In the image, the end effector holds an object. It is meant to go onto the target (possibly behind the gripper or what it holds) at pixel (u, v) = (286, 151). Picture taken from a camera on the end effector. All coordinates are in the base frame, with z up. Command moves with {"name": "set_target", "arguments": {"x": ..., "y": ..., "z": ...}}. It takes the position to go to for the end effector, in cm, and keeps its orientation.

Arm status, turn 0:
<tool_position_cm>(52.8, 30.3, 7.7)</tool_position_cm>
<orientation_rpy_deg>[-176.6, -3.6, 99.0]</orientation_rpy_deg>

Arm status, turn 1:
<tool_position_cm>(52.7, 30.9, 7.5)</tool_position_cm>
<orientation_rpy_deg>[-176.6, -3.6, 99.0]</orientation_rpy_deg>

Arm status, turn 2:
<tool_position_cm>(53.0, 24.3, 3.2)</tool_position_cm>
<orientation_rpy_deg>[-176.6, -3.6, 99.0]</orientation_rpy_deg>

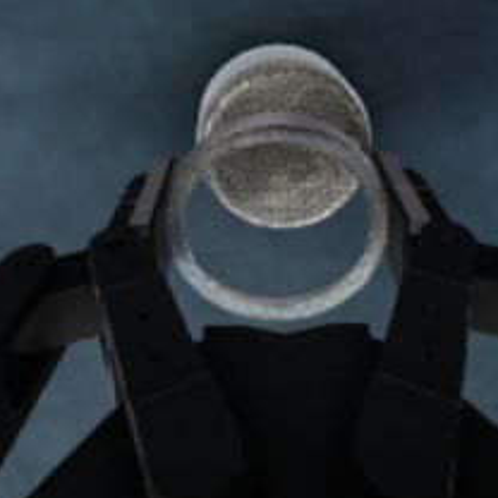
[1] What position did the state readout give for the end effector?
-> (53.0, 24.3, 3.2)
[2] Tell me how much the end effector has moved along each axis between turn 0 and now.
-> (0.2, -6.0, -4.5)
